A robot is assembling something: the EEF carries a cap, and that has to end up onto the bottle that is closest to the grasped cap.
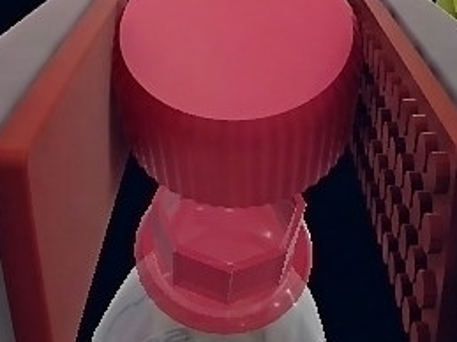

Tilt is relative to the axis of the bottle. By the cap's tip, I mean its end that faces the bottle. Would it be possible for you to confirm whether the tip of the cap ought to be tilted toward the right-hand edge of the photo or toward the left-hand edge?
It ought to be tilted toward the left-hand edge.

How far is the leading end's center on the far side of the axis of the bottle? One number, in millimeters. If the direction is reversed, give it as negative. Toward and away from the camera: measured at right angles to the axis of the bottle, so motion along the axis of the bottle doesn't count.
-3

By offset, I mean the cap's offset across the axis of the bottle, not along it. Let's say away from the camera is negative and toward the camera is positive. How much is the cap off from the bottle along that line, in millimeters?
+3 mm

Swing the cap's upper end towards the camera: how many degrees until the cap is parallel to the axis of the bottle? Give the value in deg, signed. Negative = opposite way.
-1
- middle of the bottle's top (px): [229, 203]
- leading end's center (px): [238, 107]
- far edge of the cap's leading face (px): [248, 22]
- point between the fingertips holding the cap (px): [237, 66]
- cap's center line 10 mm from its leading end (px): [236, 58]
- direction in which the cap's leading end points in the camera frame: [-0.03, 0.54, 0.84]
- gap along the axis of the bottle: 29 mm
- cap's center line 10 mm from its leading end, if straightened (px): [244, 57]
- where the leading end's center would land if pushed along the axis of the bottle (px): [225, 217]
